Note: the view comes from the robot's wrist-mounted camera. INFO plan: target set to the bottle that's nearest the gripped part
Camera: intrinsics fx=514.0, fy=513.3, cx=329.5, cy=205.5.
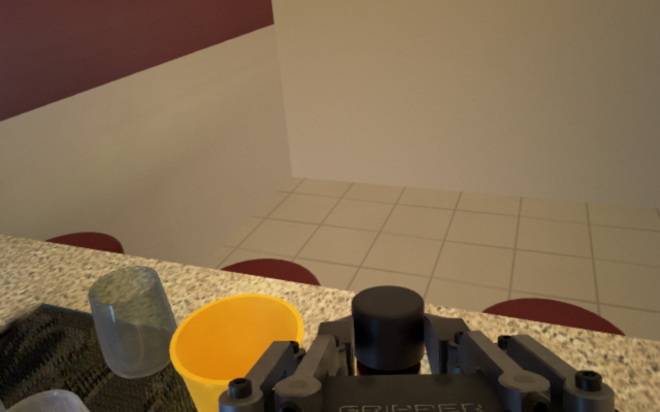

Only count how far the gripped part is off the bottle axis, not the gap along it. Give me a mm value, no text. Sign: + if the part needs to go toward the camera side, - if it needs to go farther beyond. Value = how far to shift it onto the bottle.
2.0
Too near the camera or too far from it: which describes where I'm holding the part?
Too far from it.
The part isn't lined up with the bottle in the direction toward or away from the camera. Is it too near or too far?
Too far
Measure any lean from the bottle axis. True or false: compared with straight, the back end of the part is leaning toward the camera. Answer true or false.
false
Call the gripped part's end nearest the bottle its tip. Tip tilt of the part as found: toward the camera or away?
As found, the tip is tilted 11° toward the camera.
